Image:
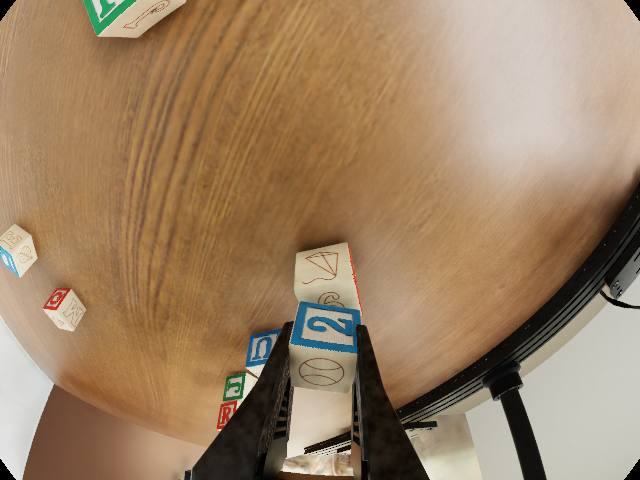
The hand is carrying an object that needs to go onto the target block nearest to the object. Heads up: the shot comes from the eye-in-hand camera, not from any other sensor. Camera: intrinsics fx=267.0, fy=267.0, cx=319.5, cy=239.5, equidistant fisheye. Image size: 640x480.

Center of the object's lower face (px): (325, 327)
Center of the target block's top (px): (330, 305)
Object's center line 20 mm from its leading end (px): (322, 355)
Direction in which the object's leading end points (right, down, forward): [0.07, -0.39, 0.92]
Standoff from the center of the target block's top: 6.8 mm
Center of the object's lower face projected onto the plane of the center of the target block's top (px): (325, 316)
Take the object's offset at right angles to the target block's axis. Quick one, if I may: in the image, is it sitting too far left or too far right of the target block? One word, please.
left
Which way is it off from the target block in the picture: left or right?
Left
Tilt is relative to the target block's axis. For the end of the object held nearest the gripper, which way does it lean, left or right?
left
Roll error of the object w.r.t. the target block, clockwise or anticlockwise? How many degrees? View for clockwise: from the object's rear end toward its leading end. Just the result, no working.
22 degrees clockwise
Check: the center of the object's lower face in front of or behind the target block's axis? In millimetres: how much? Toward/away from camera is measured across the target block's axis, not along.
9.0 mm behind
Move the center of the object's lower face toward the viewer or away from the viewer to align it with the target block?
Toward
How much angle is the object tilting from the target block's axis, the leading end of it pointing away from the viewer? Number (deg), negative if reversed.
13
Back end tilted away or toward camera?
toward
